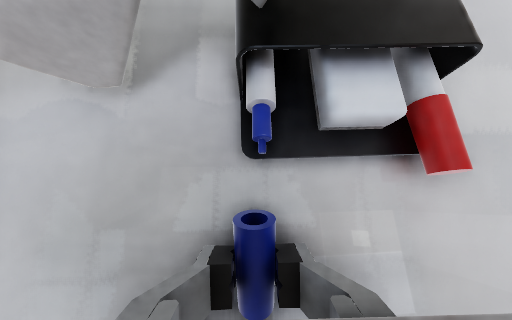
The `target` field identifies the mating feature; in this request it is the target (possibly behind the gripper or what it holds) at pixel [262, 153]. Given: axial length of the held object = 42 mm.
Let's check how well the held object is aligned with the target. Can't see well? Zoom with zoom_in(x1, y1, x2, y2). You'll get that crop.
zoom_in(150, 100, 360, 310)
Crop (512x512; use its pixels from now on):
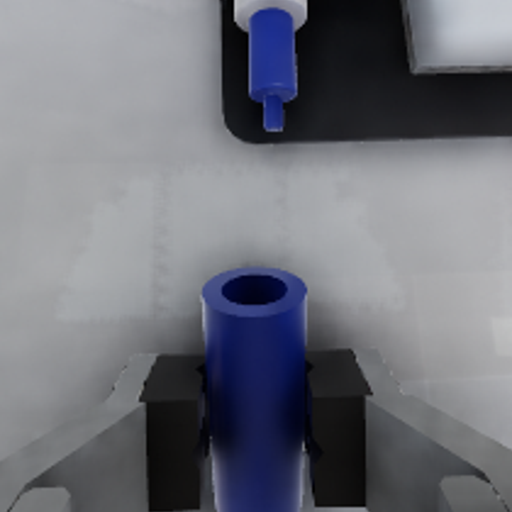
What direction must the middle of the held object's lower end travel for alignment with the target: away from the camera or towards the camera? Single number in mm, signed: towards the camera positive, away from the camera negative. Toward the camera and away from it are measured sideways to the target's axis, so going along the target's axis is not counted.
-9.6
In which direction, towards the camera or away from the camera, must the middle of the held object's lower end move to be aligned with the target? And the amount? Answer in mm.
away, 9.6 mm
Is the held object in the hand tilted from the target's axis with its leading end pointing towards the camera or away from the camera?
towards
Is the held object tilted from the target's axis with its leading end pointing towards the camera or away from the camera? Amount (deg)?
towards, 22°
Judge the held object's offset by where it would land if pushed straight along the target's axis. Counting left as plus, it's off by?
5.0 mm
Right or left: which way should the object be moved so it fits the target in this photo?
right
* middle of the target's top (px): (273, 129)
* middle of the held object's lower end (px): (254, 288)
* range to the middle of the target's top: 9.3 cm
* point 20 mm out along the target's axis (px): (277, 220)
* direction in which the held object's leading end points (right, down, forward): [-0.02, -0.99, -0.13]
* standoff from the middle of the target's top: 32.8 mm
